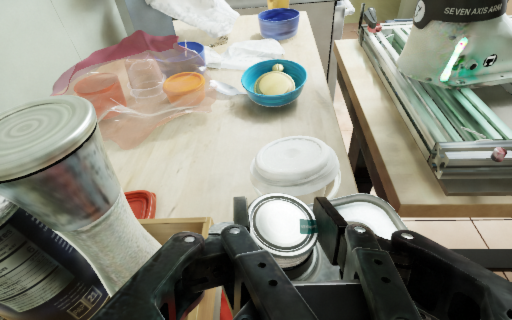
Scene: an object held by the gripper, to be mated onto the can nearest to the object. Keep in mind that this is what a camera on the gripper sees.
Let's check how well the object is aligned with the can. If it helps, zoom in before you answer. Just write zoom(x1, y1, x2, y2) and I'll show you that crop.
zoom(230, 190, 350, 310)
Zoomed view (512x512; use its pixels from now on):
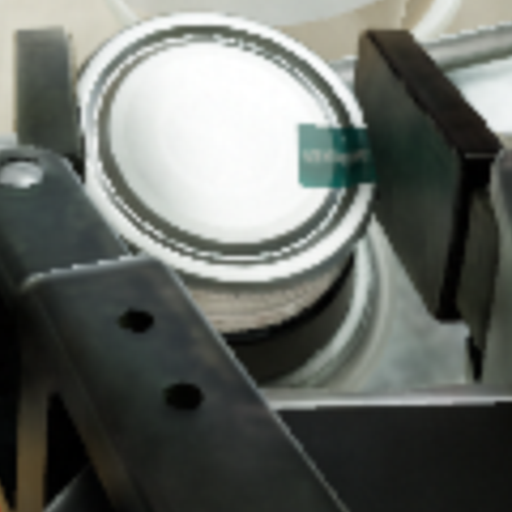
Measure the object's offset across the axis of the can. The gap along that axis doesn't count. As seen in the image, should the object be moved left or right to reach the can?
Right
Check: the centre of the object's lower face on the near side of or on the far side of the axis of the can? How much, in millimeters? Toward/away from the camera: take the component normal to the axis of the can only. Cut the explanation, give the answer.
near side, 1 mm
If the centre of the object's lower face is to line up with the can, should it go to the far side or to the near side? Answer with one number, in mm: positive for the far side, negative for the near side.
1
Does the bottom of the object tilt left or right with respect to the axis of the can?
left
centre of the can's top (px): [225, 219]
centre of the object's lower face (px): [203, 187]
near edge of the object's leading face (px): [207, 336]
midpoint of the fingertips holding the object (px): [207, 92]
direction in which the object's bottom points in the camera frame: [-0.14, 0.71, 0.69]
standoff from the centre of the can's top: 10 mm
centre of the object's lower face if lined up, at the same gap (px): [224, 183]
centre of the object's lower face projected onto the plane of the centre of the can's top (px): [205, 223]
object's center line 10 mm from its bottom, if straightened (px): [202, 146]
